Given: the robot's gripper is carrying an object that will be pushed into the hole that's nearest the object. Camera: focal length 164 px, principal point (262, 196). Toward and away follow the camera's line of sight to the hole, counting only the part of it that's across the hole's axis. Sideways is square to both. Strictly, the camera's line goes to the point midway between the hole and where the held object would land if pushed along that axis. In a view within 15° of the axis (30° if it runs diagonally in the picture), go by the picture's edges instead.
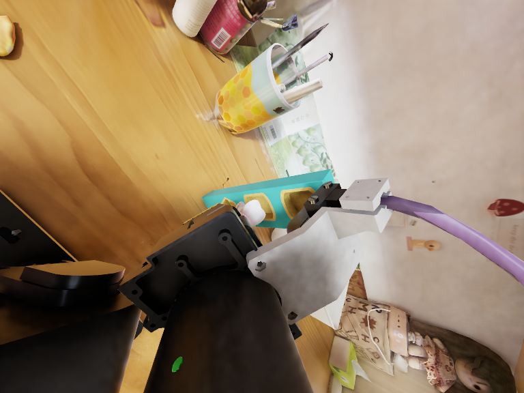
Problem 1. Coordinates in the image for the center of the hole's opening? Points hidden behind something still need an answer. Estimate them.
(259, 207)

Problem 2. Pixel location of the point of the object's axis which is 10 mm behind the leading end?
(248, 212)

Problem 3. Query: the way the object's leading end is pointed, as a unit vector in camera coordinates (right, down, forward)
[0.58, -0.55, 0.60]

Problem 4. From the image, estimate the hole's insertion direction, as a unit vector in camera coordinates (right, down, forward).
[0.55, -0.50, 0.67]

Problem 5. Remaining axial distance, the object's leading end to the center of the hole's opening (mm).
4.8 mm

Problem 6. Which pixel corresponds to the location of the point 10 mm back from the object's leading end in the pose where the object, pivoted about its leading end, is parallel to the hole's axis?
(249, 212)

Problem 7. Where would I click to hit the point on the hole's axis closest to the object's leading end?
(257, 209)

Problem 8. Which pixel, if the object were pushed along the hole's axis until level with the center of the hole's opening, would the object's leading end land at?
(256, 205)

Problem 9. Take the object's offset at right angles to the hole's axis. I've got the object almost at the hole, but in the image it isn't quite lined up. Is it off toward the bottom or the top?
top

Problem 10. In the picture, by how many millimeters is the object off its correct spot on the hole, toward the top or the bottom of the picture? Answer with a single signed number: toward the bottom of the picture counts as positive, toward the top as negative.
-4.1 mm

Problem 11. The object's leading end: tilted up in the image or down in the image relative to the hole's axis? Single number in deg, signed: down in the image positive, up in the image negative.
-1

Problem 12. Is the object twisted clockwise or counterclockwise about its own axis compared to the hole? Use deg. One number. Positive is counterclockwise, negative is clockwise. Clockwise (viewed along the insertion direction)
5
